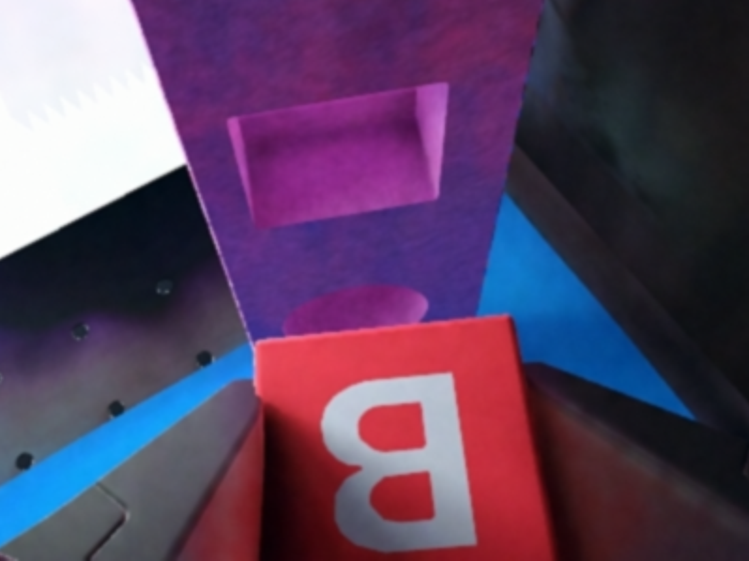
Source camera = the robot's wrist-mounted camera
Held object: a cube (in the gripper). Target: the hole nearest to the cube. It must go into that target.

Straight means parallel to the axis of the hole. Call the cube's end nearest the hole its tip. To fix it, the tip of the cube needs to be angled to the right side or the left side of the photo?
It needs to be angled to the left side.
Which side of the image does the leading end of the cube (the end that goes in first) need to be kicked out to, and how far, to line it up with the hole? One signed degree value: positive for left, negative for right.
5.5°
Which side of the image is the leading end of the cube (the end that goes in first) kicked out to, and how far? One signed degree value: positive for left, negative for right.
-5.5°
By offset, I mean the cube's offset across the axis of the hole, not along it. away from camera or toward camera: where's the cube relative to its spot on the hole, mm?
toward camera, 4 mm
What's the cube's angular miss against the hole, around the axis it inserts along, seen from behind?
3.2 degrees counterclockwise
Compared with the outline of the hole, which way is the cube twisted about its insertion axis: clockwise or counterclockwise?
It's twisted counterclockwise.
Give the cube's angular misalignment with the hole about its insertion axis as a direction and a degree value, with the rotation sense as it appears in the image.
anticlockwise 3.2 deg
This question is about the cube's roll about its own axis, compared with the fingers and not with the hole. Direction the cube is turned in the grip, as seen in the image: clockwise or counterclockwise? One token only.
counterclockwise
